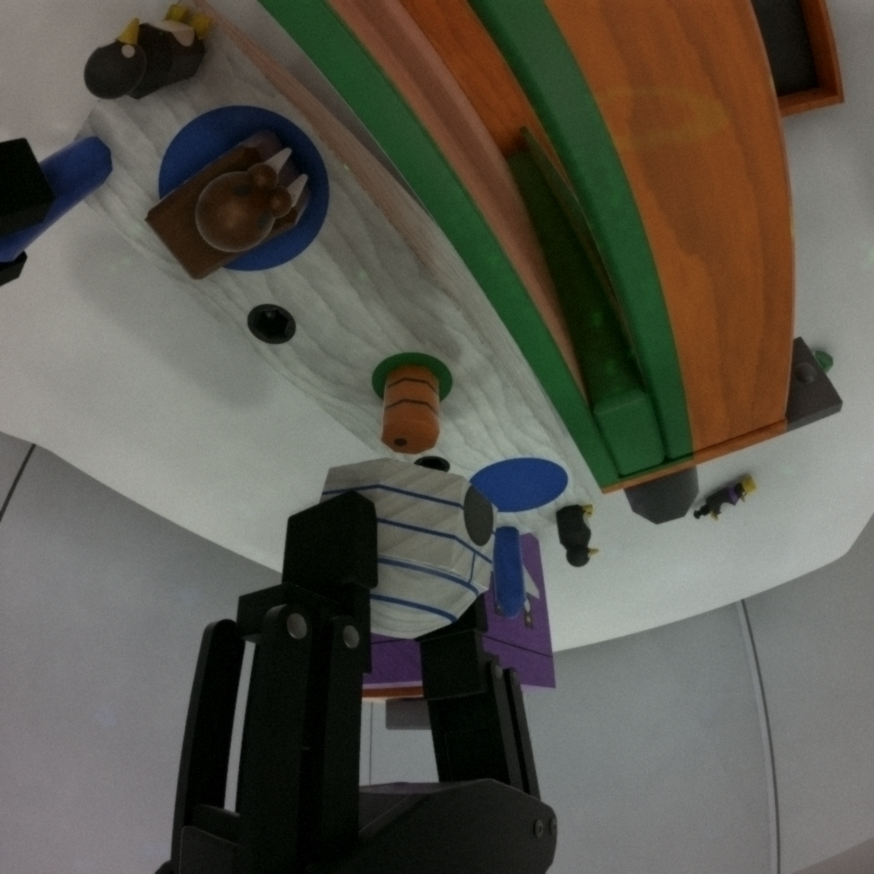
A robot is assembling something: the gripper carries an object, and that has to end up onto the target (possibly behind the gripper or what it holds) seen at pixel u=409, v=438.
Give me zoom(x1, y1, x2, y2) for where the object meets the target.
zoom(170, 340, 560, 730)
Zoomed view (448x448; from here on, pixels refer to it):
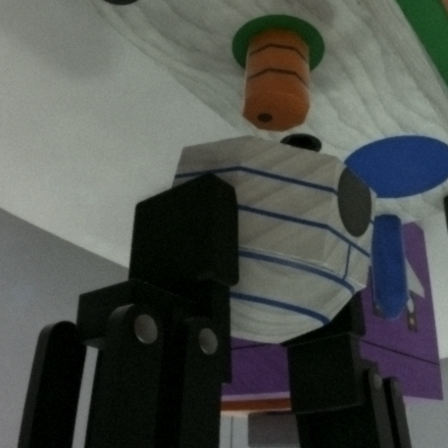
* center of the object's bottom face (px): [274, 185]
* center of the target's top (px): [275, 113]
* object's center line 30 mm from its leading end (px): [245, 332]
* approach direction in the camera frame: [-0.02, -0.78, 0.62]
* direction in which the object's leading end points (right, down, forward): [0.15, -0.84, 0.52]
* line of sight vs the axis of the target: 52°
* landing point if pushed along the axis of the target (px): [276, 104]
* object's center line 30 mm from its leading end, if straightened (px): [272, 331]
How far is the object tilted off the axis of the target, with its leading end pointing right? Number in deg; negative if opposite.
+9
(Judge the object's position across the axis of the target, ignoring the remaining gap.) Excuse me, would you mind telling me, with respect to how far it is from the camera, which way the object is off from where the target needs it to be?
Too near the camera
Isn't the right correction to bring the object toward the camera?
No
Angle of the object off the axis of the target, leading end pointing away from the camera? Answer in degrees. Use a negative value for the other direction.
-7
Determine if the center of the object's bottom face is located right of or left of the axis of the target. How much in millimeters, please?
right, 0.2 mm
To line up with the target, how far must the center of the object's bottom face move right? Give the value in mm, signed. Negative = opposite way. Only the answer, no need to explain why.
-0.2
